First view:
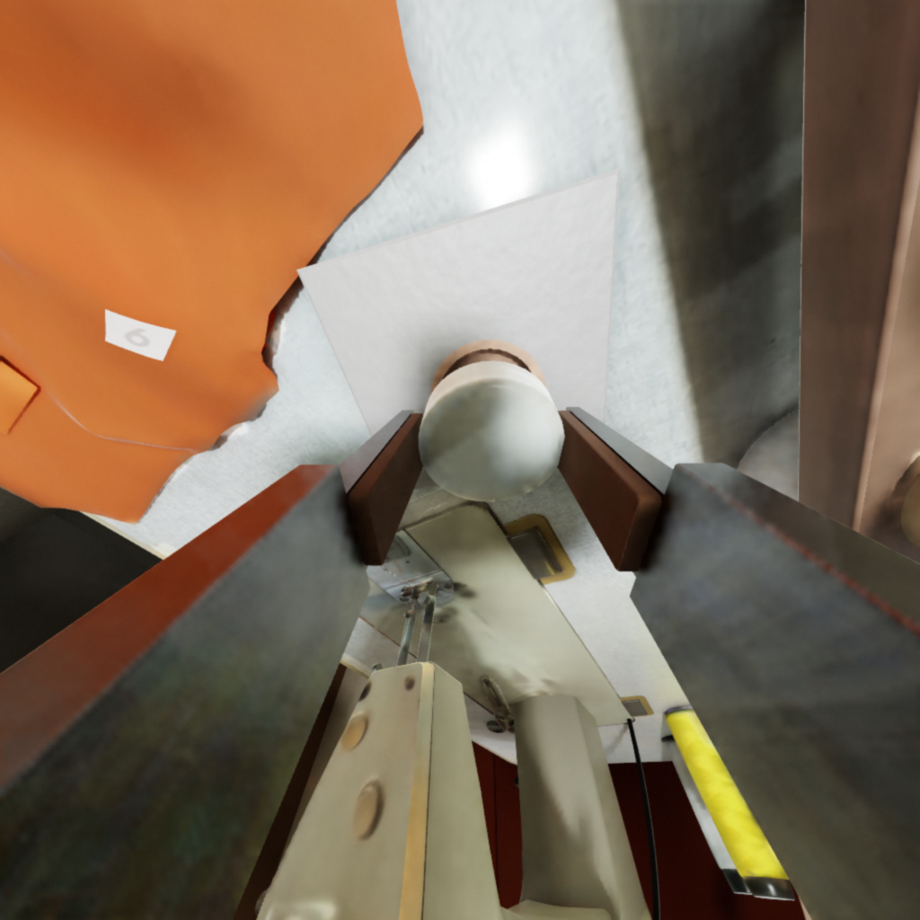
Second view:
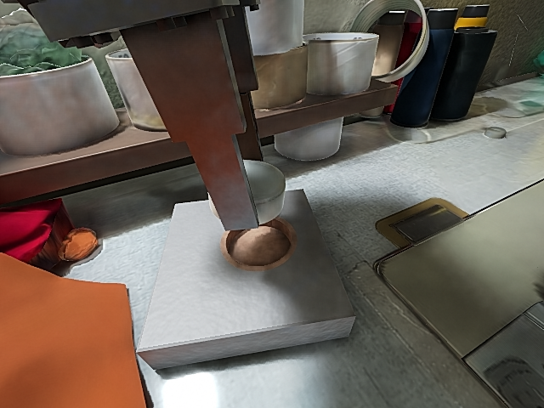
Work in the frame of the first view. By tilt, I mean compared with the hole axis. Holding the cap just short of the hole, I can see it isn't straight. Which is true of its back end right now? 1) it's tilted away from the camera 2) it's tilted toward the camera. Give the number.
1
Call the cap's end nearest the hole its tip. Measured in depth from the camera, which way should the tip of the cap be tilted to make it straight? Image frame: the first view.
Away from the camera
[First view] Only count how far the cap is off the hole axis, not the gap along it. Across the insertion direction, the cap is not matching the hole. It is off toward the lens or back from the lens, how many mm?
Toward the lens, 4.2 mm.
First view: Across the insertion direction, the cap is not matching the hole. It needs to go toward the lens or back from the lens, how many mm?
Back from the lens, 4.2 mm.
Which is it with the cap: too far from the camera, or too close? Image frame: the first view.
Too close to the camera, 4.2 mm.
